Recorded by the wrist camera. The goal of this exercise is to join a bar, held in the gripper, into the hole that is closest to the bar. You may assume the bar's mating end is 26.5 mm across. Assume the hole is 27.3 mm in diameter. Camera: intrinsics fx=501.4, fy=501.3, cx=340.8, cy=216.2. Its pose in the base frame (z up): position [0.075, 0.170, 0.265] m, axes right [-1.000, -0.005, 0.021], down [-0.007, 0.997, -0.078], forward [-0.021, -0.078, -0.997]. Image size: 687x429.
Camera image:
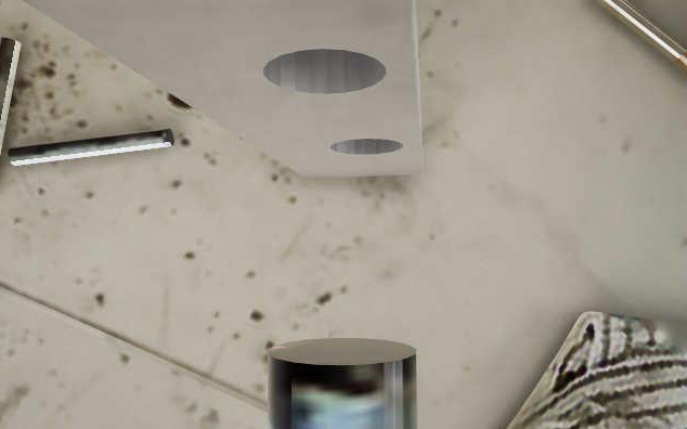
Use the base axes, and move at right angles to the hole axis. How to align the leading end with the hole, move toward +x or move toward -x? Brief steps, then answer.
Move to the right ≈ -2.9 mm, along [-1.00, -0.01, 0.01]
Move further from the camera ≈ 17.9 mm, along [-0.01, 0.00, -1.00]
x: -2.9 × -1.0 + 17.9 × -0.01 = 2.7 mm
Final answer: +x
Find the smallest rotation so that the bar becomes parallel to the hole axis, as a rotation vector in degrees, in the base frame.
[0, 0, 0]
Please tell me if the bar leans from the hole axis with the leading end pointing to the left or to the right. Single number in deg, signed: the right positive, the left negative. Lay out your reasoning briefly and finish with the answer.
Leading end at x=342, y=349
10 mm back along its center line: x=342, y=406
If it were straight, that would be at x=342, y=406
The difference has a component of 0.2 px to the left
At about 5.58 px/mm, that's 0.2 / 5.58 = 0.0 mm
Its back end leans asin(0.0 / 10) = 0° that way
Final answer: 0
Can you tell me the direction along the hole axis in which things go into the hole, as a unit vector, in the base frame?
[0.01, -1.00, 0.00]
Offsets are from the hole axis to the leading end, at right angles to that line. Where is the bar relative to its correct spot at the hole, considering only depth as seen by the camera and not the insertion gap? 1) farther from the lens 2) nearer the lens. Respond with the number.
2
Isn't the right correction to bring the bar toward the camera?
No
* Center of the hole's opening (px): x=325, y=74
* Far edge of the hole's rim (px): x=325, y=93
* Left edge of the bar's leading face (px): x=267, y=350
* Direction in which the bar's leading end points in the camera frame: [-0.01, -1.00, 0.08]
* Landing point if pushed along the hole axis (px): x=339, y=40
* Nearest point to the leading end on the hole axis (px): x=326, y=334
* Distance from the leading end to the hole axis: 18.1 mm
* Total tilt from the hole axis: 0 deg
